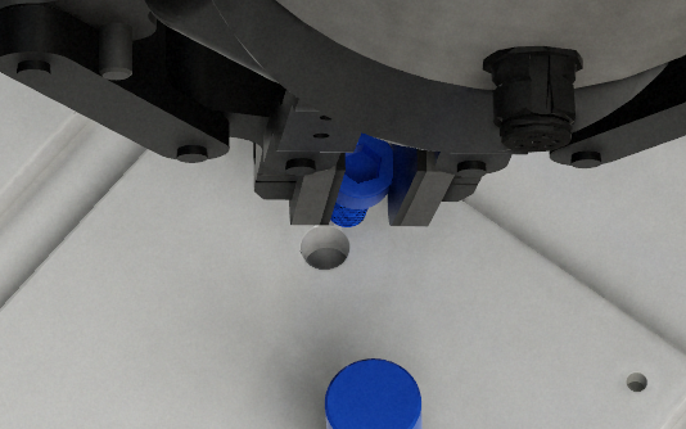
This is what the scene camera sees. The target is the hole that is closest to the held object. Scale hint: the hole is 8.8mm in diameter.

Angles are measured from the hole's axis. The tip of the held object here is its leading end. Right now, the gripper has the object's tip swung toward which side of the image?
Left
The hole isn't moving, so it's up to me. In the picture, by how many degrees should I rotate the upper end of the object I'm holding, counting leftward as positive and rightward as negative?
7°
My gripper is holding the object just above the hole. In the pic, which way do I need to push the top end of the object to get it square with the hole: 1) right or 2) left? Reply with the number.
2
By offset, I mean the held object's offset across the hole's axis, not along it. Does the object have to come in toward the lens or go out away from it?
in
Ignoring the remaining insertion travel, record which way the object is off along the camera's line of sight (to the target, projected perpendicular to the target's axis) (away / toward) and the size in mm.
Away, 6.7 mm
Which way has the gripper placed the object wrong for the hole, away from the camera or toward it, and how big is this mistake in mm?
Away from the camera, 6.7 mm.
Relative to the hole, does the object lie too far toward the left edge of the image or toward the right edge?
It lies too far toward the right edge.
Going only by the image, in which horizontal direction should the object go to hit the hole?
Leftward
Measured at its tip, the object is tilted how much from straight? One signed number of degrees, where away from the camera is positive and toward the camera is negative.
+11°
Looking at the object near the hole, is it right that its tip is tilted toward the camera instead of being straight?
No
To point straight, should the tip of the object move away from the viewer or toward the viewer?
toward
